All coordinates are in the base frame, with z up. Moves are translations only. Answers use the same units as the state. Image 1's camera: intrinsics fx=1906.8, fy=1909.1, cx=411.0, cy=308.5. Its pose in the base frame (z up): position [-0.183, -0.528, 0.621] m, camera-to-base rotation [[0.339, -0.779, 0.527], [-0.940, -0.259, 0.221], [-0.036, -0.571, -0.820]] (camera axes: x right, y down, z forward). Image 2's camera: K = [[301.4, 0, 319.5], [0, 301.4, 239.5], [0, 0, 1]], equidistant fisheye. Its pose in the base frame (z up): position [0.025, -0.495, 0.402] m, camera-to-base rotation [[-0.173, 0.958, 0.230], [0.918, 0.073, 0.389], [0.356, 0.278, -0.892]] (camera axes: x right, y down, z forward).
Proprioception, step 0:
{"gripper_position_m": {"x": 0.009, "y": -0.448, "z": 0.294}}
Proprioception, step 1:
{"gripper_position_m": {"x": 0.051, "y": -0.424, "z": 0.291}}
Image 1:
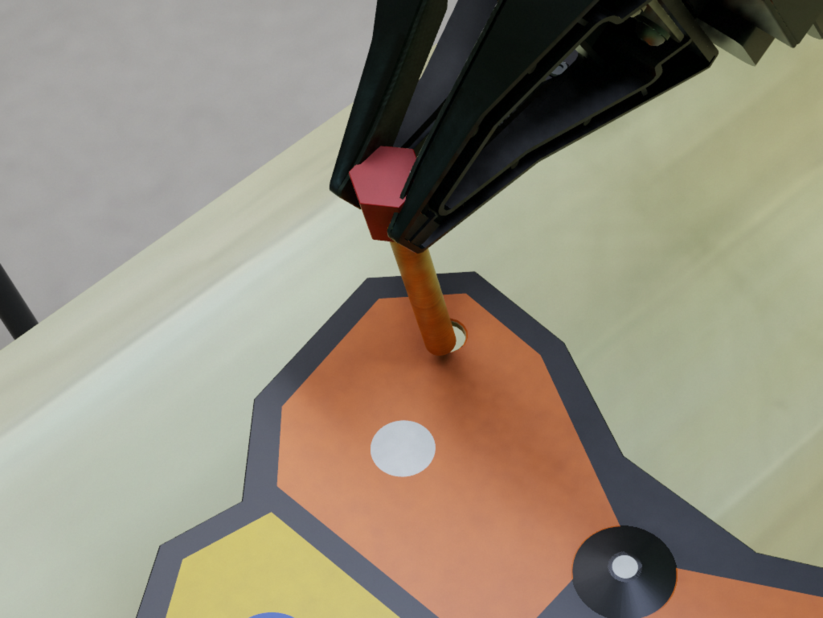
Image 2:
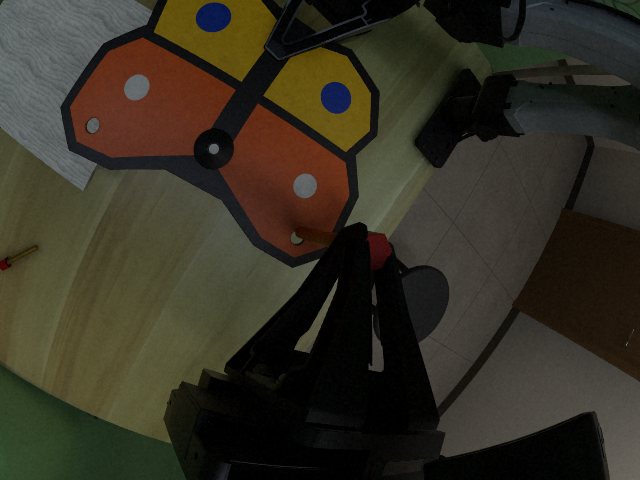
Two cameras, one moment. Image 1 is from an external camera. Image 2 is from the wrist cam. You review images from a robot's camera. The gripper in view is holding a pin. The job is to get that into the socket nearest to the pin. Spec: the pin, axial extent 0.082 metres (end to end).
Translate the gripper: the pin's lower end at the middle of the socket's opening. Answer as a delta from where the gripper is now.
{"x": 0.005, "y": 0.000, "z": -0.004}
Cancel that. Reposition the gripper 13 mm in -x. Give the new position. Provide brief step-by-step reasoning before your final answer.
Now at {"x": 0.051, "y": -0.424, "z": 0.291}
Move by {"x": -0.013, "y": 0.000, "z": 0.000}
x: 0.051 - 0.013 = 0.038
y: -0.424 + 0.000 = -0.424
z: 0.291 + 0.000 = 0.291
=> {"x": 0.038, "y": -0.424, "z": 0.291}
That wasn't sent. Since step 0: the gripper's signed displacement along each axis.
{"x": 0.042, "y": 0.024, "z": -0.003}
